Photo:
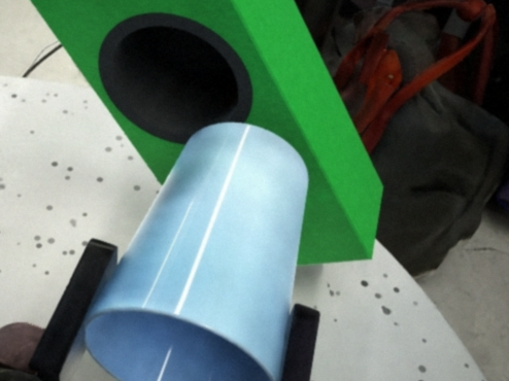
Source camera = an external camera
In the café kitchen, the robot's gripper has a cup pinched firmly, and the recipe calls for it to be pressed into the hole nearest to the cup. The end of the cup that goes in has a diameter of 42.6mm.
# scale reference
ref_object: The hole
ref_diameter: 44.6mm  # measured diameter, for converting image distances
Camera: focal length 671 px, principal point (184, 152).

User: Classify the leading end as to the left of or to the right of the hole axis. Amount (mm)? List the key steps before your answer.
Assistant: Leading end at (245, 167), hole at (173, 83)
Gap along the axis ≈ 27.1 mm
Pushed straight in, it lands at (266, 111)
Its miss has a component of 95.8 px to the right
Scale that way ≈ 3.04 px/mm
Offset = 95.8 / 3.04 = 31.5 mm
Final answer: right, 31.5 mm

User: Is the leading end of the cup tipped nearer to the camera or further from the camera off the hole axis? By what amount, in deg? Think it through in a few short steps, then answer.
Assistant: Leading end at (245, 167)
50 mm back along its center line: (196, 310)
If it were straight, that would be at (194, 304)
The difference has a component of 4.4 px further from the camera
At about 2.15 px/mm, that's 4.4 / 2.15 = 2.0 mm
Its rear end leans asin(2.0 / 50) = 2° that way, so its leading end points nearer to the camera
Final answer: nearer, 2 deg

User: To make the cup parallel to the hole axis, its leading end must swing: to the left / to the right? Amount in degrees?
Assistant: right, 1 deg
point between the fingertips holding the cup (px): (206, 279)
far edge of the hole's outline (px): (157, 127)
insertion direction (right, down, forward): [0.31, -0.66, 0.68]
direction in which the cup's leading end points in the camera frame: [0.30, -0.70, 0.65]
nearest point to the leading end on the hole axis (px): (144, 136)
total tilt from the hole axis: 3 deg
